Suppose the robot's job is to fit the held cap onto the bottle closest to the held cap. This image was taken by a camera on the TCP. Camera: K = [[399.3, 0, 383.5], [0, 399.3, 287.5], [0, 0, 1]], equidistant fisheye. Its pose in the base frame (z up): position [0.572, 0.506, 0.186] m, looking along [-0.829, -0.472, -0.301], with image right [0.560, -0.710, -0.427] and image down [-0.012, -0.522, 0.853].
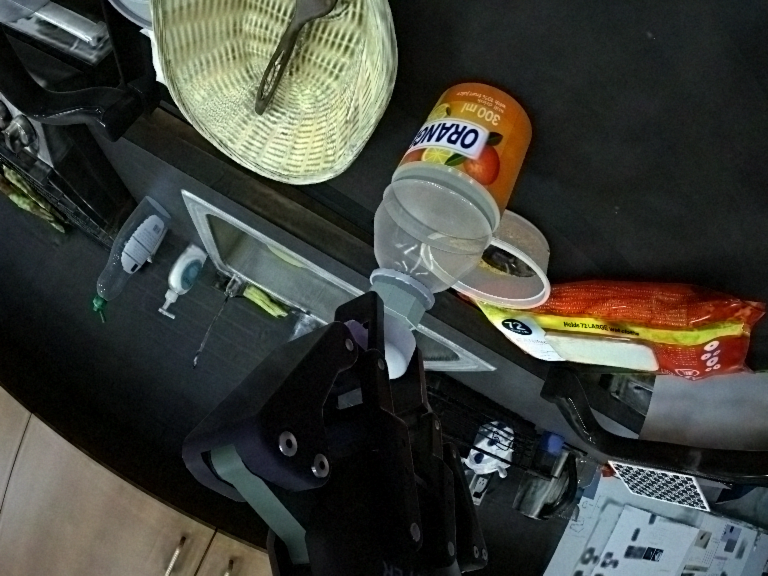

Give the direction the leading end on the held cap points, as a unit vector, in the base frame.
[-0.33, -0.20, -0.92]

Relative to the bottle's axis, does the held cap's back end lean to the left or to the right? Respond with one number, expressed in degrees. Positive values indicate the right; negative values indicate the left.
+1

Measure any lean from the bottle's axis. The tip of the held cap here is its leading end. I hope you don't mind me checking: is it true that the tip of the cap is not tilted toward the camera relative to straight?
Yes

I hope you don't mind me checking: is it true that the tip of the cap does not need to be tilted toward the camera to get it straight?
No

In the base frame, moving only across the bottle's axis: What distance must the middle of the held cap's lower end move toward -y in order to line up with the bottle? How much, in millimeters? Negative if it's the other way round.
-0.4

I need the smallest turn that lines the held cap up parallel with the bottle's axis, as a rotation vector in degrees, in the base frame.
[12, -20, 0]

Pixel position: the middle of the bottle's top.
(388, 316)

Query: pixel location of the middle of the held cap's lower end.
(380, 334)

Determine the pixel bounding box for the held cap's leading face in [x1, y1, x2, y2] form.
[346, 308, 415, 357]

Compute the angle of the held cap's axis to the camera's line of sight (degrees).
56 degrees

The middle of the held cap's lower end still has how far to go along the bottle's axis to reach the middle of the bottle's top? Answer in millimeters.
9.1 mm

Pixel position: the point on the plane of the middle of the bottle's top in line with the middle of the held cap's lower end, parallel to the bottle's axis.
(389, 317)

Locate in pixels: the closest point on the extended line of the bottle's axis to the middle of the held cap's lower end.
(379, 334)
